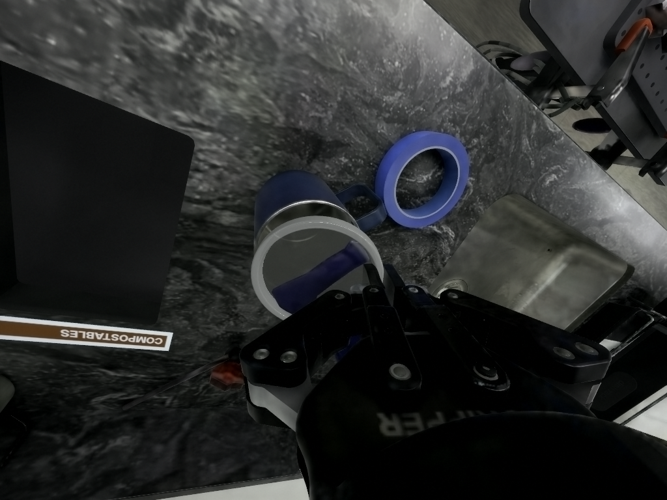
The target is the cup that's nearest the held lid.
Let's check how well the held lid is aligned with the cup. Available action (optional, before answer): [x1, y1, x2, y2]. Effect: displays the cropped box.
[190, 120, 400, 330]
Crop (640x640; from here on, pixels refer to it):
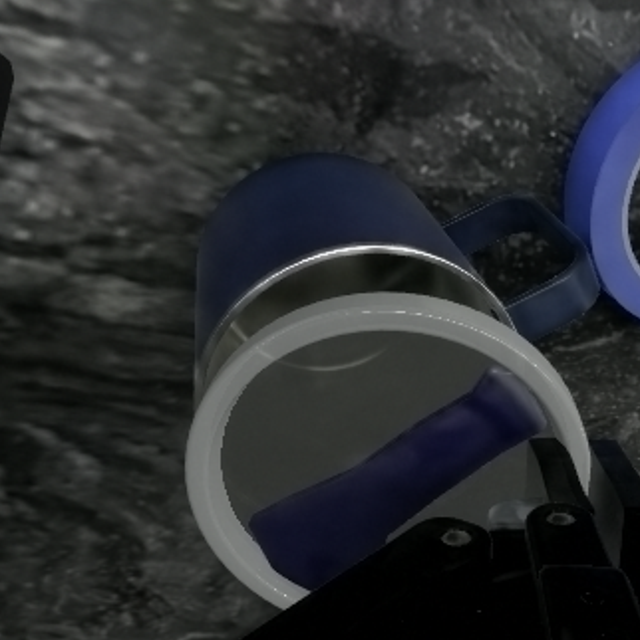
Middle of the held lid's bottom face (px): (391, 472)
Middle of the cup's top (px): (368, 405)
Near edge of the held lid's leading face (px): (334, 296)
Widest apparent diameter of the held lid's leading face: 391 px
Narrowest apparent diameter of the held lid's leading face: 319 px
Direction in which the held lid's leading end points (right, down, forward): [-0.01, -0.50, 0.87]
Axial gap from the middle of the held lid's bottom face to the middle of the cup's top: 28 mm
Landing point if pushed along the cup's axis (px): (369, 409)
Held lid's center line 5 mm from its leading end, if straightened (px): (395, 485)
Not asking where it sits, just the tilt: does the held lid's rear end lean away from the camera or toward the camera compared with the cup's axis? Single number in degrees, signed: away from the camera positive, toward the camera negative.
-5
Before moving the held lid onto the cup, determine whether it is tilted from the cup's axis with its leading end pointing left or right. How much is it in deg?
Right, 13°
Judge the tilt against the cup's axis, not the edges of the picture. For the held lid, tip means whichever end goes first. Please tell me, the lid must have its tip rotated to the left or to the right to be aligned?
To the left.
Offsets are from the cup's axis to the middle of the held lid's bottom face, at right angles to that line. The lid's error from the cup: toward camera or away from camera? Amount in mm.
Away from camera, 1 mm.
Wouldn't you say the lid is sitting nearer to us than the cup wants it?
No
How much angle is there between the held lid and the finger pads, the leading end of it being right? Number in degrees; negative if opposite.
0
